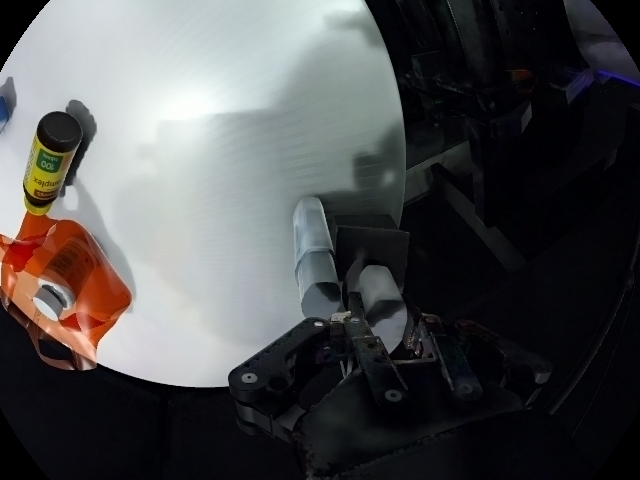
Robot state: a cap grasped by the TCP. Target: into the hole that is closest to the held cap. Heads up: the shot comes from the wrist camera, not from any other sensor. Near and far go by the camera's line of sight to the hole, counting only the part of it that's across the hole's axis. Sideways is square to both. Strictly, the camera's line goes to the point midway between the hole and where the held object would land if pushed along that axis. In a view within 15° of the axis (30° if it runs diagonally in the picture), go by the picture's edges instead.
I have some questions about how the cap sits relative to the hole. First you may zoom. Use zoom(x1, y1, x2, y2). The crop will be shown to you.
zoom(300, 240, 420, 360)
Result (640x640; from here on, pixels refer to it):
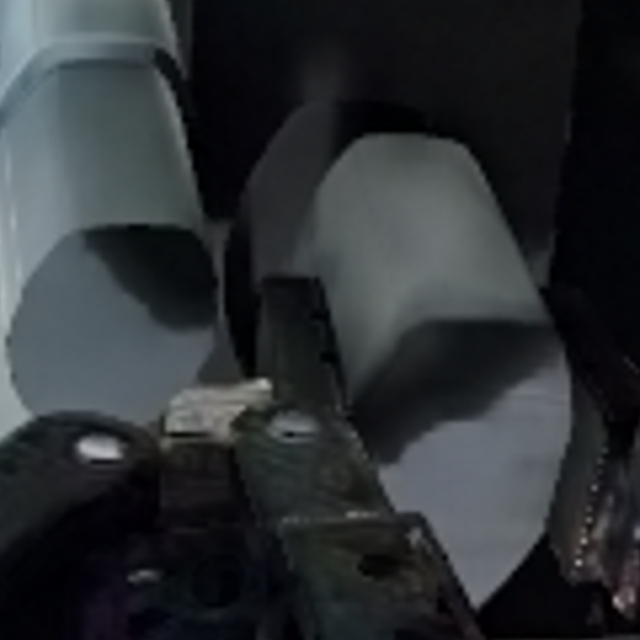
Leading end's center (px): [385, 283]
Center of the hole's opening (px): [344, 268]
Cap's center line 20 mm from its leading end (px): [408, 362]
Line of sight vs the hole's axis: 20°
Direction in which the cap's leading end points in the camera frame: [0.03, -0.32, 0.95]
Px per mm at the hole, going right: 6.6
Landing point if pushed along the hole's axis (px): [372, 256]
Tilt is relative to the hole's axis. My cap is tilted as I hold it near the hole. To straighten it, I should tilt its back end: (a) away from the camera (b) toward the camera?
b
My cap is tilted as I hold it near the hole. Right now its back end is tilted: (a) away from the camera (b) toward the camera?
a
